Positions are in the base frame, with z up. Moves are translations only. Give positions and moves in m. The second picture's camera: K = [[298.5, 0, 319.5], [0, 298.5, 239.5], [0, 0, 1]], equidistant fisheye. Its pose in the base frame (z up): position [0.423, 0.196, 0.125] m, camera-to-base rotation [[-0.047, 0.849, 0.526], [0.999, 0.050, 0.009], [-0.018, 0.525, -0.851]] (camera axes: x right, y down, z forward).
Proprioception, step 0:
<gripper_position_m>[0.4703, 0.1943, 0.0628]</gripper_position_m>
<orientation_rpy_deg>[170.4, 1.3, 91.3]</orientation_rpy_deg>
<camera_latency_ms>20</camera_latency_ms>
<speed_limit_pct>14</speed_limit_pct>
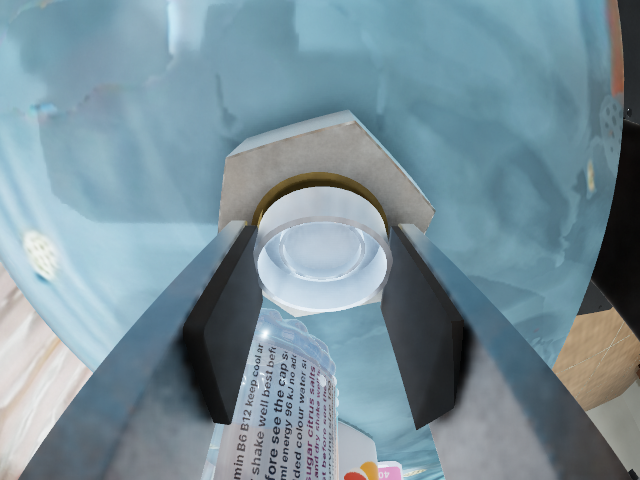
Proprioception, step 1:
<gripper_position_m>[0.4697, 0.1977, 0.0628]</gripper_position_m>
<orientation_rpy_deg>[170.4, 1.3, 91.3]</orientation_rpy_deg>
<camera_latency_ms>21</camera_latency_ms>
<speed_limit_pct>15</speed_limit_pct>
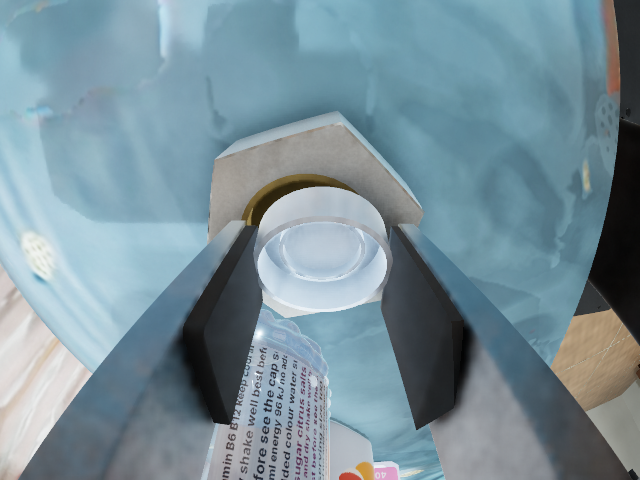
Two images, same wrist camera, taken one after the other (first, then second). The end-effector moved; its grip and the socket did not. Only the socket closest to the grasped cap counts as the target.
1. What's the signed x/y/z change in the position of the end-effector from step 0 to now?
[-0.0006, 0.0034, 0.0000]

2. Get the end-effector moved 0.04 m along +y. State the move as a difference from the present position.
[0.0000, 0.0400, 0.0000]

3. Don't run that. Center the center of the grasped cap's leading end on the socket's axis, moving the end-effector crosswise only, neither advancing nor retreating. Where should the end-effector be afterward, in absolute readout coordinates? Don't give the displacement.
[0.4734, 0.1937, 0.0628]
